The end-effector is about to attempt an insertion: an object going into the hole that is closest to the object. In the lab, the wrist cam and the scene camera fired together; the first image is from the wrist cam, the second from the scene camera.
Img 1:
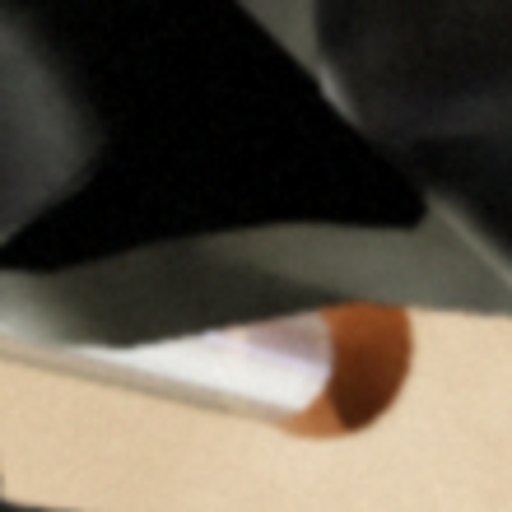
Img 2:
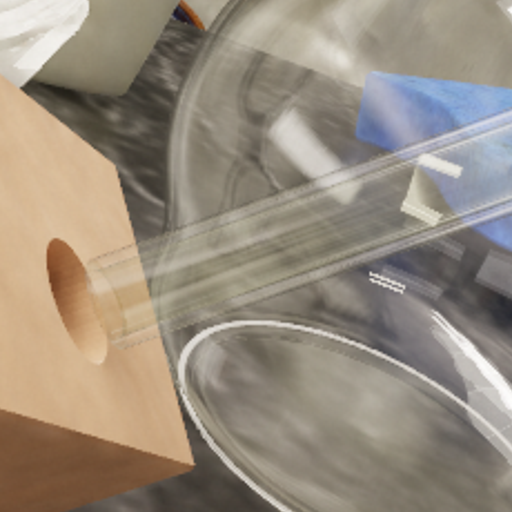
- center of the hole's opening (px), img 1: [319, 346]
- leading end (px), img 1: [266, 353]
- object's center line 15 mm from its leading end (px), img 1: [213, 337]
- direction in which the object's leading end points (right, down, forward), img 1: [0.37, 0.09, 0.93]
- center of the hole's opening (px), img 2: [77, 300]
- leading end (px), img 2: [105, 304]
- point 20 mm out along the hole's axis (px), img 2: [253, 237]
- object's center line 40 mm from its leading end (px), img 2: [462, 178]
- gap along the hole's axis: 2 mm
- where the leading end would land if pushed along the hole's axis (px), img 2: [91, 309]
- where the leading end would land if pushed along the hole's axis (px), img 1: [271, 354]
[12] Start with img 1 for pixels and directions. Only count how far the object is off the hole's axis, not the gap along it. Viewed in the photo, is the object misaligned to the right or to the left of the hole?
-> Left
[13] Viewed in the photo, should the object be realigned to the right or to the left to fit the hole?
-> Right
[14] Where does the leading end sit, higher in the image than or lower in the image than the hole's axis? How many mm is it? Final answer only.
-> lower, 1 mm
